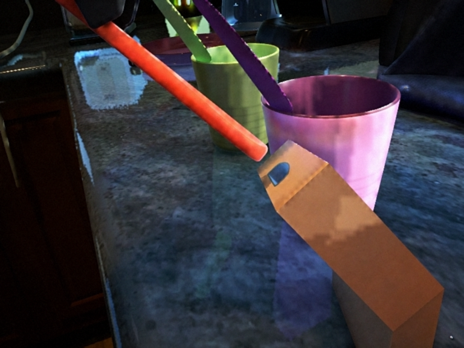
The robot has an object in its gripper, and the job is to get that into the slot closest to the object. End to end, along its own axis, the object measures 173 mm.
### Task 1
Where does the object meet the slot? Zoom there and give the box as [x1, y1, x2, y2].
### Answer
[120, 0, 370, 250]
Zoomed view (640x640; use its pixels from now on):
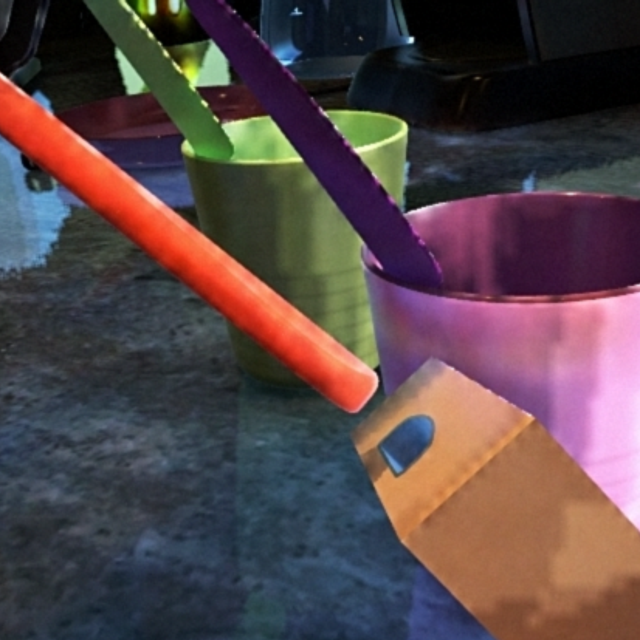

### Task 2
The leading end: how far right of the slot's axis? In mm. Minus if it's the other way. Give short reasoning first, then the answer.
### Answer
Leading end at (368, 397), slot at (408, 439)
Gap along the axis ≈ 9.0 mm
Pushed straight in, it lands at (408, 439)
Its miss has a component of 0.5 px right
Scale that way ≈ 6.64 px/mm
Offset = 0.5 / 6.64 = 0.1 mm
Answer: 0.1

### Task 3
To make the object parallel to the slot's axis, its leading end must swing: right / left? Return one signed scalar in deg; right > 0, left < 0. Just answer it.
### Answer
-8
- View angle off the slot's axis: 77 degrees
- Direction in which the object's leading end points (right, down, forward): [0.78, 0.61, 0.12]
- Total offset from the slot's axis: 0.2 mm
